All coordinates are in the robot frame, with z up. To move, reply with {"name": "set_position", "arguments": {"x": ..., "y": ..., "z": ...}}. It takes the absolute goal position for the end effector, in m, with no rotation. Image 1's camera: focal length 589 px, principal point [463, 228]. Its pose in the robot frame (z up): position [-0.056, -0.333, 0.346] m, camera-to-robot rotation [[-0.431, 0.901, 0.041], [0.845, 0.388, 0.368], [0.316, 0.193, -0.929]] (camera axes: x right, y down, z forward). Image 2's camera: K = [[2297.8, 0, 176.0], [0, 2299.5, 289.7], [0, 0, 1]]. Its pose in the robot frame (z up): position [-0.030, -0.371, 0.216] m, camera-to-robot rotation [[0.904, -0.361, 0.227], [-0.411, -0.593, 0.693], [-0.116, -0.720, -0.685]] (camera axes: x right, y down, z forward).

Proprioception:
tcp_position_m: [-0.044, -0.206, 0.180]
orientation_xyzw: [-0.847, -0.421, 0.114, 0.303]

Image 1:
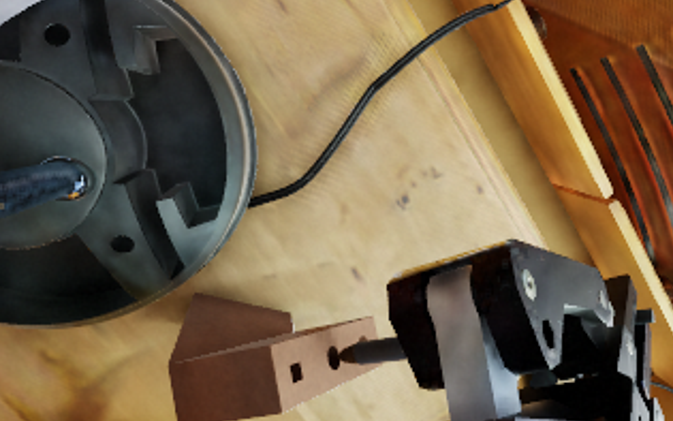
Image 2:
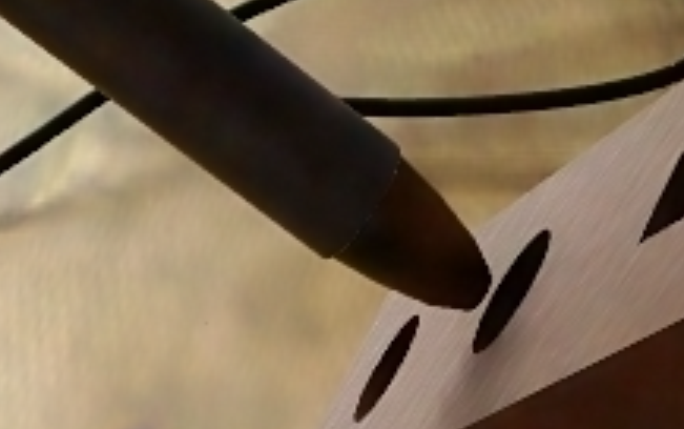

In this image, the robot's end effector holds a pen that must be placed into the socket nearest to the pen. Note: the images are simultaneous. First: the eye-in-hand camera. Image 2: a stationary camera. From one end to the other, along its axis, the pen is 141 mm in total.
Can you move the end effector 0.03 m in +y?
{"name": "set_position", "arguments": {"x": -0.044, "y": -0.176, "z": 0.180}}
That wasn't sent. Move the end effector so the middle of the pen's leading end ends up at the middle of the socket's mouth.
{"name": "set_position", "arguments": {"x": -0.043, "y": -0.209, "z": 0.182}}
